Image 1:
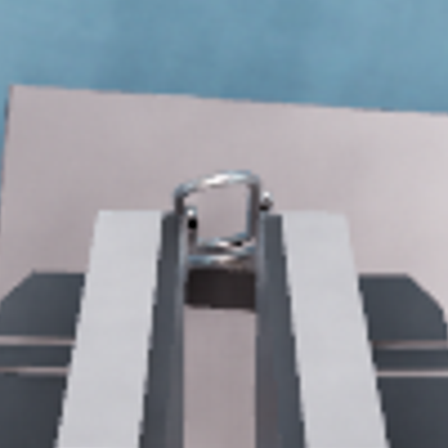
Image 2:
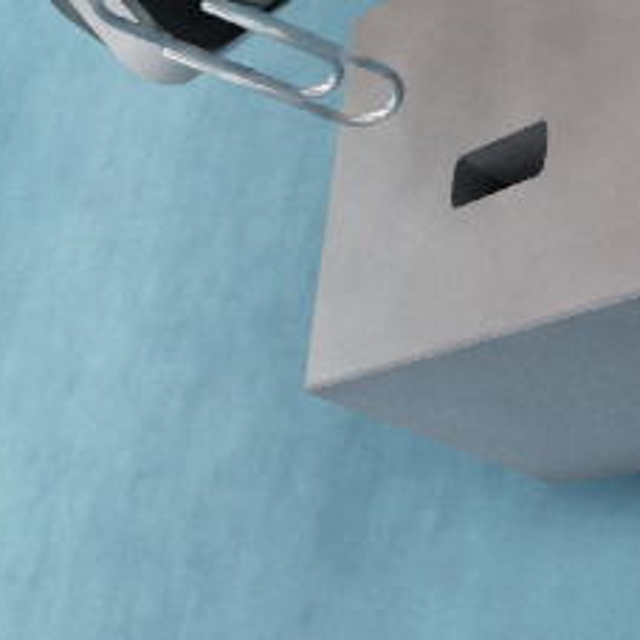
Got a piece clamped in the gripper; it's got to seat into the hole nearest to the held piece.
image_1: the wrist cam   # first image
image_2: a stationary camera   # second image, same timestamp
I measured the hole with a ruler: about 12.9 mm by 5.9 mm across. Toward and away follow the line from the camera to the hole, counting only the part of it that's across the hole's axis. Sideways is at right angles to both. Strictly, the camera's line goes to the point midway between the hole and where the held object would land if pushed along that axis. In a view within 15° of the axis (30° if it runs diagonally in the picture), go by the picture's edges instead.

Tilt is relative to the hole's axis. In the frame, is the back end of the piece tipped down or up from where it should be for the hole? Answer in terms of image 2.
down
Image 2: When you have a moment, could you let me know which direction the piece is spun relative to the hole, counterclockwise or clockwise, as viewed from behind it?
Counterclockwise
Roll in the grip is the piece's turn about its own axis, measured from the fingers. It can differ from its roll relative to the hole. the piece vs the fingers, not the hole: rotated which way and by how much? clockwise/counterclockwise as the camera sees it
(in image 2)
counterclockwise, 11°
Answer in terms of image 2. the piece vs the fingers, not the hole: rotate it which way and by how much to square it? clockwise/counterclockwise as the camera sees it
clockwise, 11°
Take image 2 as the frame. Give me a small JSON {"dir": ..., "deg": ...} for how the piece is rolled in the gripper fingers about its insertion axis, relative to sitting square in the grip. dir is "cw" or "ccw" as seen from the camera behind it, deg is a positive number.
{"dir": "ccw", "deg": 11}
